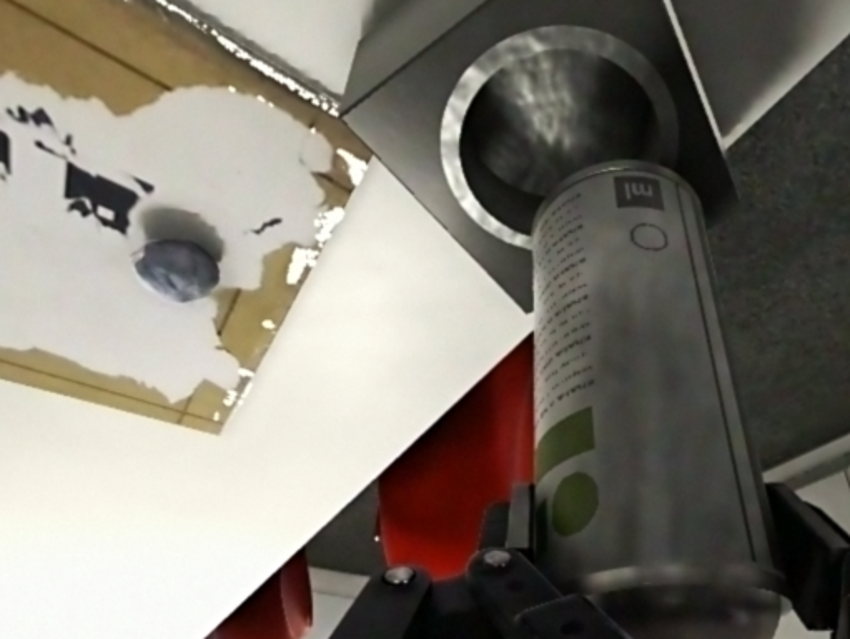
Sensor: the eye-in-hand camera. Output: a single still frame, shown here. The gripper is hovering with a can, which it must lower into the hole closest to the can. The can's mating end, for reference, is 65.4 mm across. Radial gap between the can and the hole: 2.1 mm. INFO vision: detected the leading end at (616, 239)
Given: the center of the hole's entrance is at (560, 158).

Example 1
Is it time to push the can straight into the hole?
Not yet. Shift the can 17.5 mm left and 30.2 mm towards the camera. Then slide it straight in.
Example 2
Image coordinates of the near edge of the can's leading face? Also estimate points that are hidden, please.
(612, 160)
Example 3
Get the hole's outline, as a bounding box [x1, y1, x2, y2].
[459, 48, 660, 239]
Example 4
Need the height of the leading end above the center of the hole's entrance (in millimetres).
9.1 mm
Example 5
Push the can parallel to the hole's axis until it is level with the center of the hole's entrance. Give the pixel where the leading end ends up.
(614, 223)
